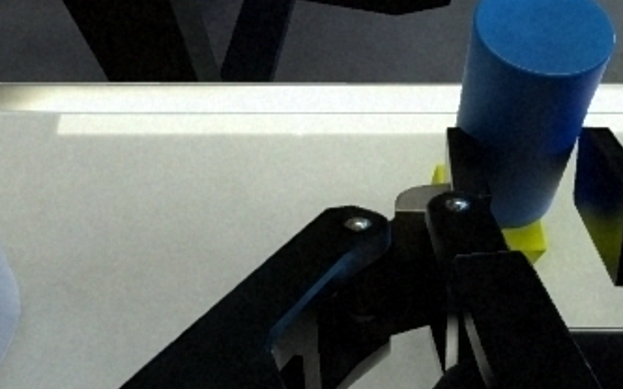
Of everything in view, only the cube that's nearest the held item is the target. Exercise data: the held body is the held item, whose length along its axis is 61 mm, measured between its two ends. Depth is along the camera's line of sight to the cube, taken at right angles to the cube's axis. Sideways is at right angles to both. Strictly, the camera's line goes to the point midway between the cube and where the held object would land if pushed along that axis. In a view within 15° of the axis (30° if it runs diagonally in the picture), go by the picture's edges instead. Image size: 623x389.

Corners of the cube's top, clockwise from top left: (435, 163), (528, 157), (549, 250), (448, 259)
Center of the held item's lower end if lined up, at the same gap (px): (495, 198)
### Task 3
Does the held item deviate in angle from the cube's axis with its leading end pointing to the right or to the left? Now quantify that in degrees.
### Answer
Right, 6°
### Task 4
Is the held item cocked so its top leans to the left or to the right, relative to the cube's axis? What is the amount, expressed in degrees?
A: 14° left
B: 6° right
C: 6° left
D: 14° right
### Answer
C
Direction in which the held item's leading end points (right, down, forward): [-0.07, 0.65, 0.76]
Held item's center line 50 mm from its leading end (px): (537, 59)
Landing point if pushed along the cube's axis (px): (496, 190)
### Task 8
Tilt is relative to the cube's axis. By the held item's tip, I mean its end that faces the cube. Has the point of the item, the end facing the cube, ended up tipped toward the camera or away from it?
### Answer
Toward the camera
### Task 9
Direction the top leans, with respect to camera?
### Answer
Away from the camera.
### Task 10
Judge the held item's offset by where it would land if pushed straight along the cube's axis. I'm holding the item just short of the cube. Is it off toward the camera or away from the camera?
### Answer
It's off away from the camera.
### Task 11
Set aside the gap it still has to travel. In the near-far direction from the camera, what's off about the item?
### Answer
It's too far from the camera.
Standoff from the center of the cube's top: 6.1 mm
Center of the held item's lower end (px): (500, 182)
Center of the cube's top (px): (490, 206)
